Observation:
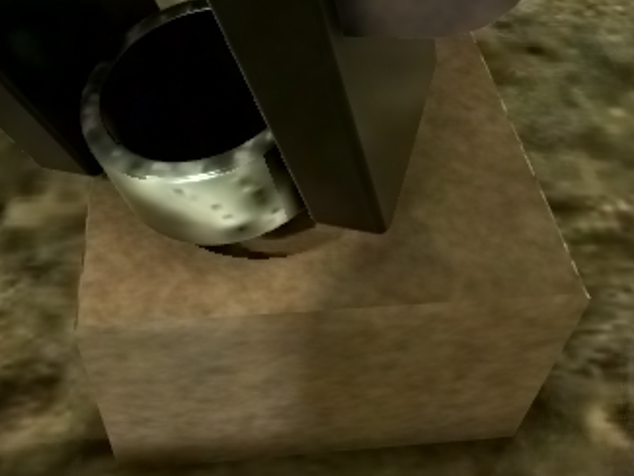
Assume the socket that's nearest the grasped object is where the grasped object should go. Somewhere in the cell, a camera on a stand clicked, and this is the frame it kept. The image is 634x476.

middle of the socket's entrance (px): (259, 172)
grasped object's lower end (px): (229, 150)
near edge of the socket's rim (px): (262, 259)
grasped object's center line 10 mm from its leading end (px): (201, 84)
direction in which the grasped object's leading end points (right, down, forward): [0.19, 0.55, 0.82]
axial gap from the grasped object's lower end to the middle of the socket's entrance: 4.6 mm
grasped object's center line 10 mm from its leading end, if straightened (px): (226, 73)
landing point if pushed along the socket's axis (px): (231, 180)
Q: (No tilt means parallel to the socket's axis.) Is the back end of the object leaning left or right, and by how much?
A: Left, 14°
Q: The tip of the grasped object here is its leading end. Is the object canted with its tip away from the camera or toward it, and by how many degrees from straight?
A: Tip away from the camera, 7°
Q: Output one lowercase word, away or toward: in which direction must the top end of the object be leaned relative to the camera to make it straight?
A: away
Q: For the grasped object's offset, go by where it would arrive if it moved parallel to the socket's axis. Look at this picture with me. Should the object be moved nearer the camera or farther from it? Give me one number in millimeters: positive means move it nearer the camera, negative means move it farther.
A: -1.1 mm
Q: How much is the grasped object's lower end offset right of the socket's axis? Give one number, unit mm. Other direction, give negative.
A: -3.2
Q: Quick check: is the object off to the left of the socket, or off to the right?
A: It's off to the left.
